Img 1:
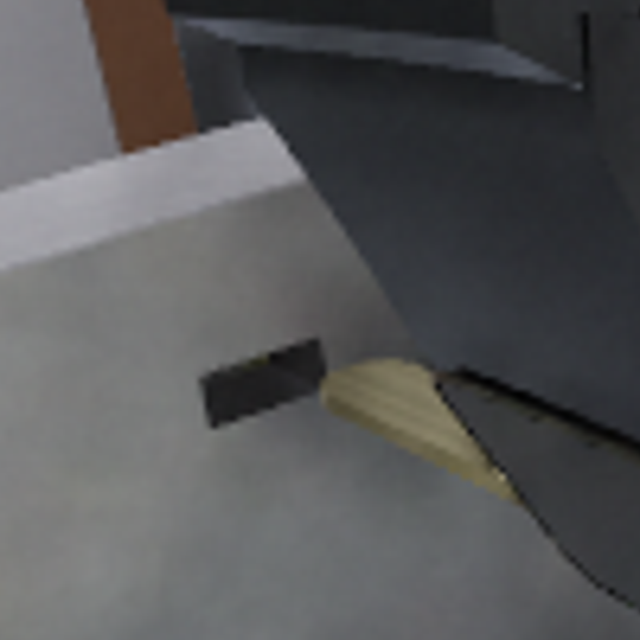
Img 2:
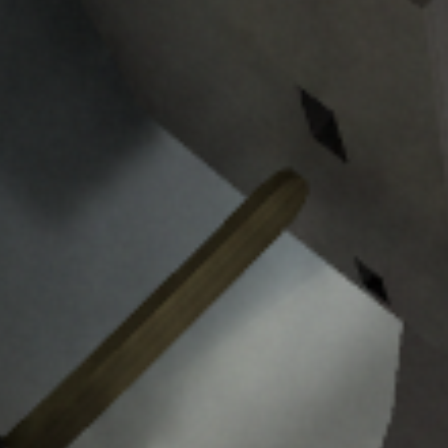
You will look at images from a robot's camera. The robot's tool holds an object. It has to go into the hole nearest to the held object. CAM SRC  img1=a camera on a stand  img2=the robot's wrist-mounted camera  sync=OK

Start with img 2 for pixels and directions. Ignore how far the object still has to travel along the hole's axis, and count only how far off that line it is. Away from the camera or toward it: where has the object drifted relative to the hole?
Away from it

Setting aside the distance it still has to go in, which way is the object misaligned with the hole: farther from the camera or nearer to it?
Farther

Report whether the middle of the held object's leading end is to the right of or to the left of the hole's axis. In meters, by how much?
right, 0.0022 m

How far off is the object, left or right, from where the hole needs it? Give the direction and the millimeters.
2.2 mm right

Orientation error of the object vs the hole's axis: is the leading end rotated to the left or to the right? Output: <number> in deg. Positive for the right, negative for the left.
0

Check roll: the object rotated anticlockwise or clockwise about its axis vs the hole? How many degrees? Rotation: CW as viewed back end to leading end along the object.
anticlockwise, 1°

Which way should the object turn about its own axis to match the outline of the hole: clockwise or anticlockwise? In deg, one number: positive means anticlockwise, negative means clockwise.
-1

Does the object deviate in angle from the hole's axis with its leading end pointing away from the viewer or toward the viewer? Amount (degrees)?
0°
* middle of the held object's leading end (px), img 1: [345, 376]
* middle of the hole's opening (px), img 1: [265, 382]
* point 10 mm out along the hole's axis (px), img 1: [328, 410]
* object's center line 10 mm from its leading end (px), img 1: [413, 406]
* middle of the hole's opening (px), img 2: [322, 125]
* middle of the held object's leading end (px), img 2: [301, 178]
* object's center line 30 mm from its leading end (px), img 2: [98, 382]
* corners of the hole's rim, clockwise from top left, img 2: [295, 83], [333, 112], [349, 165], [313, 138]
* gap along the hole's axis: 0.0044 m
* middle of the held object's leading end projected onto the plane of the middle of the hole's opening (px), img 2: [330, 148]
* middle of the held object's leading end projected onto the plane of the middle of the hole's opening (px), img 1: [317, 365]

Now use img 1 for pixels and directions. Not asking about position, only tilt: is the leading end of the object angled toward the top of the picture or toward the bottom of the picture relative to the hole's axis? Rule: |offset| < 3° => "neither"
neither
